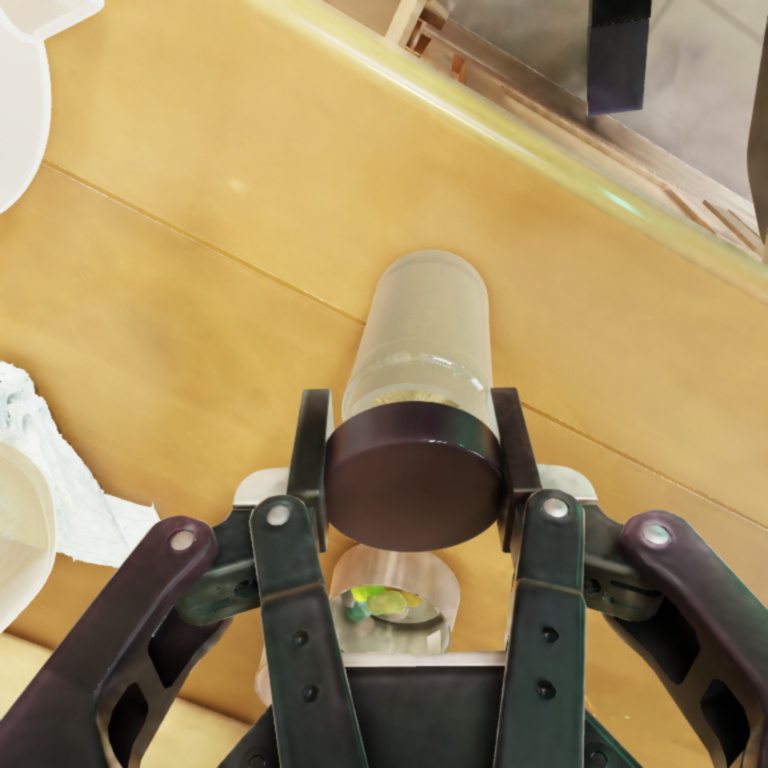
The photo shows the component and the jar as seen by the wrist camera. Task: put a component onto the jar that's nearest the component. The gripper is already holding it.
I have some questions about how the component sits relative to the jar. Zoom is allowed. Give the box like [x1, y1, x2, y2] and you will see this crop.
[310, 260, 630, 580]
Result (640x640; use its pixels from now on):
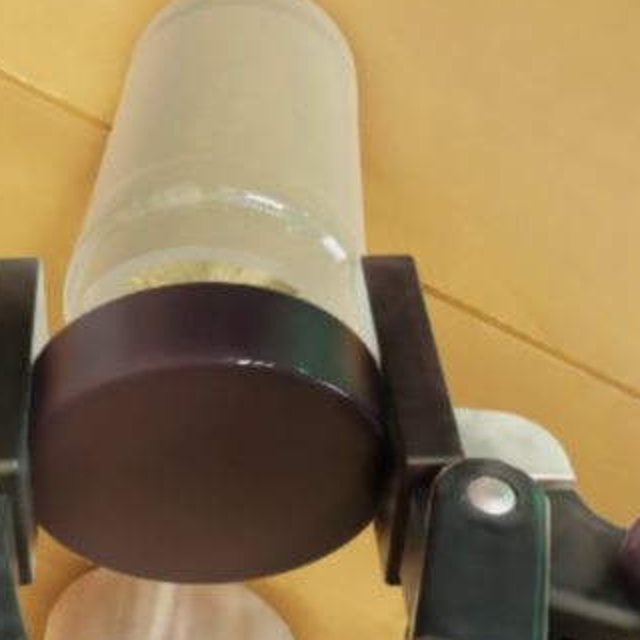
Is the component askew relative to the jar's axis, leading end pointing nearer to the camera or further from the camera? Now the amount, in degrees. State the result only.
Nearer, 10°
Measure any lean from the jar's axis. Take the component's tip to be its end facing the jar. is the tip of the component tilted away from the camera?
no
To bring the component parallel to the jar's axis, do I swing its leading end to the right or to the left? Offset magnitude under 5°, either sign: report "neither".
Right
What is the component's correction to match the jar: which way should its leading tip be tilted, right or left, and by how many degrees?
Right, 7 degrees
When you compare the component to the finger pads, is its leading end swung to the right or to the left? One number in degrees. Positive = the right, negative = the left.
0
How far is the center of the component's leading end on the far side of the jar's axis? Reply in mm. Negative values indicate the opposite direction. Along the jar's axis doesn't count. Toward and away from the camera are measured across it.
-0.1
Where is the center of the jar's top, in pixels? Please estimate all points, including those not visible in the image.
(208, 372)
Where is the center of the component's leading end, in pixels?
(202, 405)
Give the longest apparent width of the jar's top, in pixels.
300 px
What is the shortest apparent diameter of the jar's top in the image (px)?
232 px
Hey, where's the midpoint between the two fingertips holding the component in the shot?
(198, 302)
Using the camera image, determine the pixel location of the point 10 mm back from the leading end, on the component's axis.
(205, 472)
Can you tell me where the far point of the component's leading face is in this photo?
(187, 509)
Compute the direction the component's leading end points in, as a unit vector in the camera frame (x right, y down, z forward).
[0.00, -0.69, 0.72]
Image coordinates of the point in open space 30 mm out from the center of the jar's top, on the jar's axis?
(188, 545)
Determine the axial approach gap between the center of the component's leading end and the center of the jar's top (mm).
6.9 mm
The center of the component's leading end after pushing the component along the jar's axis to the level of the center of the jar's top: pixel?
(206, 371)
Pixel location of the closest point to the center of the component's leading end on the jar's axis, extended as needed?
(204, 406)
